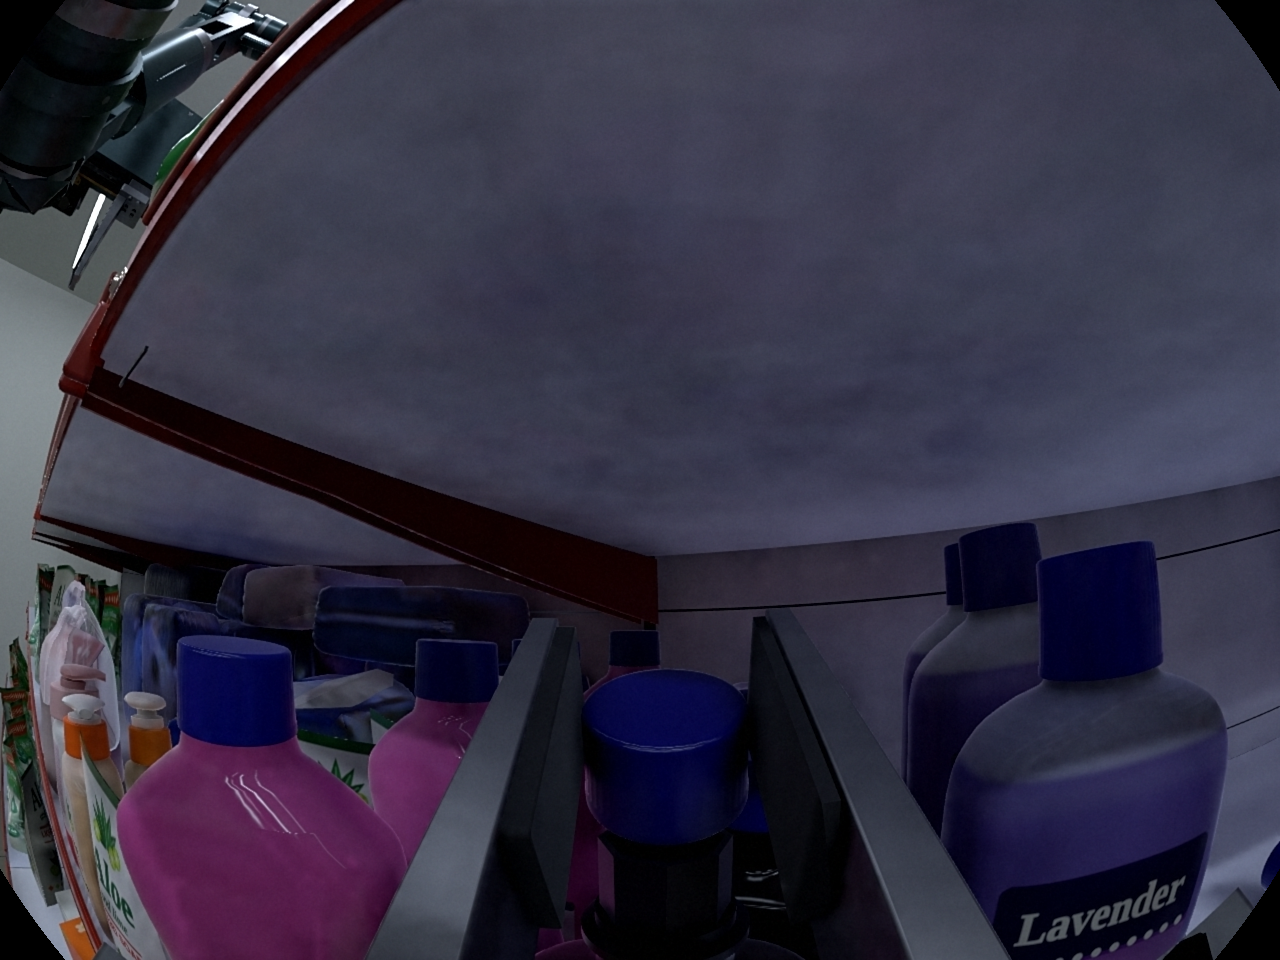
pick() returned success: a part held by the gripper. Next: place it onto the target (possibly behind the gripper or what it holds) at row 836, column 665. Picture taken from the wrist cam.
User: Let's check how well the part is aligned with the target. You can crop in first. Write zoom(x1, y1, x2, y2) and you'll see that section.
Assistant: zoom(550, 660, 810, 920)
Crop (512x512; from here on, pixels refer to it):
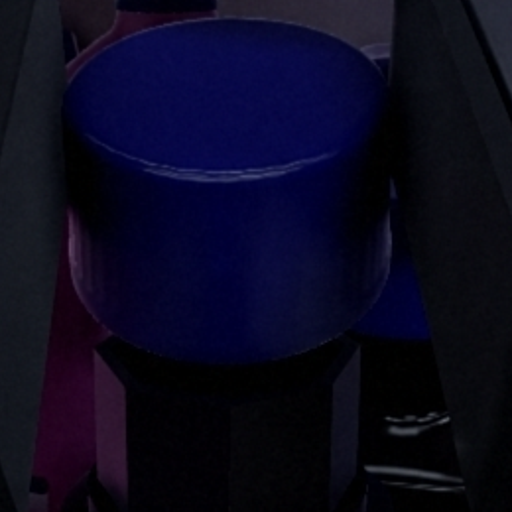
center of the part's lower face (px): (230, 257)
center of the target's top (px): (228, 348)
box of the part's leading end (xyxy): [71, 170, 390, 366]
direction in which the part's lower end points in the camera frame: [0.04, 0.99, 0.10]
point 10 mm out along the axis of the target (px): (228, 247)
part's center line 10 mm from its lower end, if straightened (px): (230, 155)
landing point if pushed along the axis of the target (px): (230, 330)
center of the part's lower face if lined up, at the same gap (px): (228, 272)

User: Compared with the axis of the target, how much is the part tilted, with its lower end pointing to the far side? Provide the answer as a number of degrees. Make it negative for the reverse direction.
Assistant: 21

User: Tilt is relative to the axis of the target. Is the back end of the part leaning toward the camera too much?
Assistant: Yes

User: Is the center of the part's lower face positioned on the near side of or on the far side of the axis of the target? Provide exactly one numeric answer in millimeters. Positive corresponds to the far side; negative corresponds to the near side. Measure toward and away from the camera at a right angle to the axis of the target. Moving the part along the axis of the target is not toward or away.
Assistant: 4.2

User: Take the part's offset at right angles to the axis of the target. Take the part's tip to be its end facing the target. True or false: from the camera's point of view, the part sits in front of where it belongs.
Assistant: False

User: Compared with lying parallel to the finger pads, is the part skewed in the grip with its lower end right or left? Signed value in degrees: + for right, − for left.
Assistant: 0
